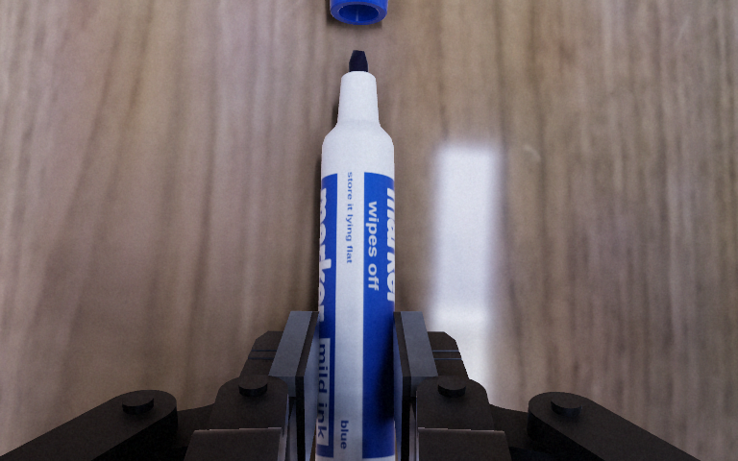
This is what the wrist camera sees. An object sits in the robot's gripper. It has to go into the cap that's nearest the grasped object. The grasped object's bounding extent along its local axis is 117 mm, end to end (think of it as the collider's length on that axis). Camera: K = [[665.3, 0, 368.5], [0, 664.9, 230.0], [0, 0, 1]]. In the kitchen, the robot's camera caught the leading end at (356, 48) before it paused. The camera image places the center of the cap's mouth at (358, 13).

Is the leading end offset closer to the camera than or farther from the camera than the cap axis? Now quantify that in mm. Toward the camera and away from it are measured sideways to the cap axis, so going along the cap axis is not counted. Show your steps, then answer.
Leading end at (356, 48), cap at (358, 13)
Gap along the axis ≈ 11.4 mm
Pushed straight in, it lands at (357, 5)
Its miss has a component of 7.7 px closer to the camera
Scale that way ≈ 1.66 px/mm
Offset = 7.7 / 1.66 = 4.6 mm
Final answer: 4.6 mm closer
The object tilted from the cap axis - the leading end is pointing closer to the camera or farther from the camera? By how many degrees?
5° farther
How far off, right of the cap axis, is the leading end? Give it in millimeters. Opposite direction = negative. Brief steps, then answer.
Leading end at (356, 48), cap at (358, 13)
Gap along the axis ≈ 11.4 mm
Pushed straight in, it lands at (357, 5)
Its miss has a component of 0.9 px left
Scale that way ≈ 3.77 px/mm
Offset = 0.9 / 3.77 = 0.2 mm
Final answer: -0.2
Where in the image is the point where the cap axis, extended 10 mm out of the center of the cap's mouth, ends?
(357, 49)
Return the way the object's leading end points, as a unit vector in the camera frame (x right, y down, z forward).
[0.00, -0.98, 0.20]
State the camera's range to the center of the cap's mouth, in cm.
18.8 cm
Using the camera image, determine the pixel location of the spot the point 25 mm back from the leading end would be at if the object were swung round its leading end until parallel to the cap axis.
(353, 142)
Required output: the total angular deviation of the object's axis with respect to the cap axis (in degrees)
5
